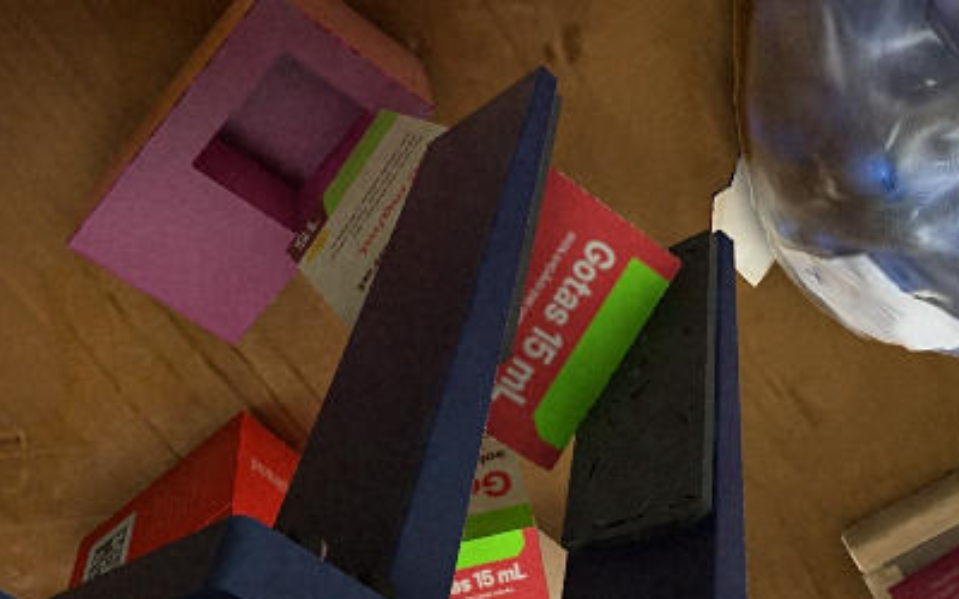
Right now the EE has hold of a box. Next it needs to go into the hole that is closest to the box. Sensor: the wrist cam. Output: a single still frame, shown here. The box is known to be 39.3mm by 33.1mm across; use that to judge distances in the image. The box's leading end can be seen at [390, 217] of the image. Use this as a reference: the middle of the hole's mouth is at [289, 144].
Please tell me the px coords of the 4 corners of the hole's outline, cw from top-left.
[282, 48], [387, 124], [295, 234], [189, 165]
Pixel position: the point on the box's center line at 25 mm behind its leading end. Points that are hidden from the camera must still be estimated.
[422, 237]
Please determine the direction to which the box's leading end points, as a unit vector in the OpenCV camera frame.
[-0.32, -0.10, 0.94]
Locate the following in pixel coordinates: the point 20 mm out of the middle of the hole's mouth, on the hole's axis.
[287, 176]
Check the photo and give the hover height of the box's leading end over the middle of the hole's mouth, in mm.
37.6
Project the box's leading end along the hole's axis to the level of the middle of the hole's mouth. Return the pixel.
[381, 154]
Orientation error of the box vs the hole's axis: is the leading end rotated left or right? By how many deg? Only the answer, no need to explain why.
12° left
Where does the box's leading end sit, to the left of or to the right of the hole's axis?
Right
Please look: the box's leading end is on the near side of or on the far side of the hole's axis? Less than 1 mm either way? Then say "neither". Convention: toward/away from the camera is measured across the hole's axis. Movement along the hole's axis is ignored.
Far side
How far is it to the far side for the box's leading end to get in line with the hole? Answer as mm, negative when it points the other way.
-3.8
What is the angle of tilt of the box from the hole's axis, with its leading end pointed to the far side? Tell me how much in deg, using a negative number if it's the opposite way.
+16
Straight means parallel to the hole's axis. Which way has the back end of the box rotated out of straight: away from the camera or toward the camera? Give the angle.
Toward the camera, 16°
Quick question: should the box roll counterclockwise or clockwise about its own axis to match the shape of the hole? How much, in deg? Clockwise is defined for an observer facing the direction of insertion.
1° clockwise
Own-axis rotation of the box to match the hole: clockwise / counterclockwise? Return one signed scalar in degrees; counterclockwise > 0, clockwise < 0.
-1
